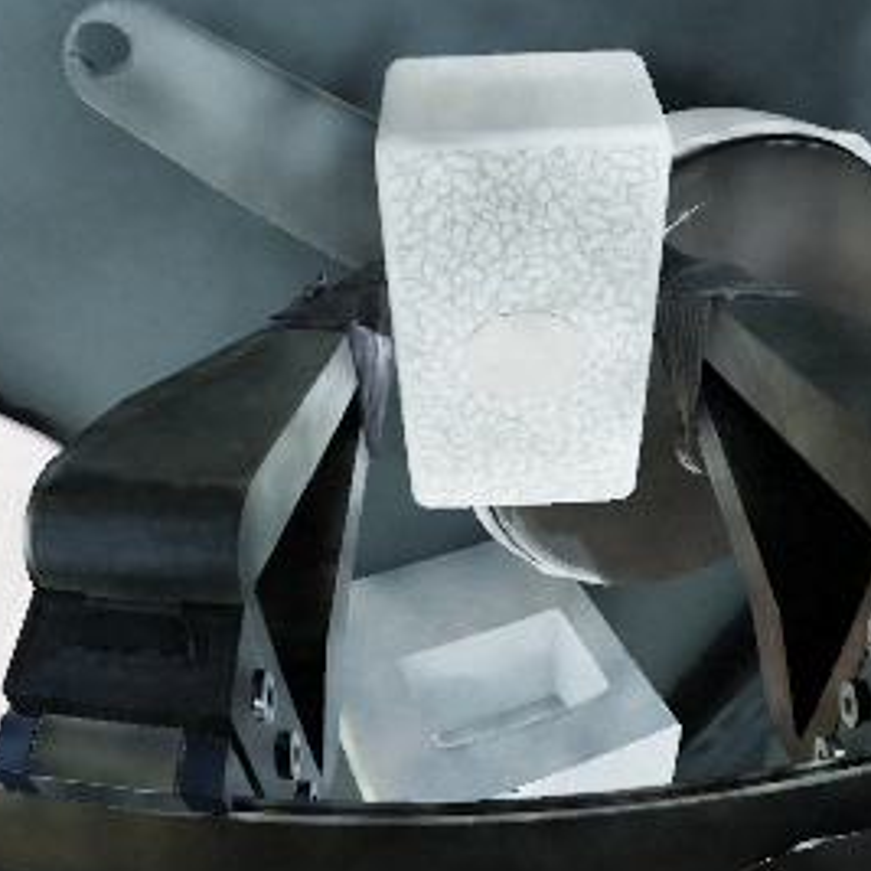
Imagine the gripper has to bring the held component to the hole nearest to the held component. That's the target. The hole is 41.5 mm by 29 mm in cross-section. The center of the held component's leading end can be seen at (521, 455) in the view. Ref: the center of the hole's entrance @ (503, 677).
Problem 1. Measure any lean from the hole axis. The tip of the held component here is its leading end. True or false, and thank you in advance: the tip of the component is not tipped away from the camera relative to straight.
False

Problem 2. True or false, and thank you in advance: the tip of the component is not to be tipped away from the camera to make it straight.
True

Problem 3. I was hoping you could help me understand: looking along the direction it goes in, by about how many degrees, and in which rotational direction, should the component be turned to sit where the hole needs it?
21° counterclockwise

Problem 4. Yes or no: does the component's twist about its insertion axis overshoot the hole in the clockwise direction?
Yes

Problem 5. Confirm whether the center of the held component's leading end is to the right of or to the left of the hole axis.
Right

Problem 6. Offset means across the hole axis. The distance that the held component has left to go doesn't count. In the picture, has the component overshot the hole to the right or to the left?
It has overshot to the right.

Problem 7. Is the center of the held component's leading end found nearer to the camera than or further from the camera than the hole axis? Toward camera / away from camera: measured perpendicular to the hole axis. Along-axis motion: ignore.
Nearer

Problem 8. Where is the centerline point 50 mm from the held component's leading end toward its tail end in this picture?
(518, 222)

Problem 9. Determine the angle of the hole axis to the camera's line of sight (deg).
36°

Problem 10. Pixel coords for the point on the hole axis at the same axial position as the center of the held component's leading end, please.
(487, 426)

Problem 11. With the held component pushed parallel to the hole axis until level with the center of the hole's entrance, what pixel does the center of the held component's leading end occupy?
(530, 705)
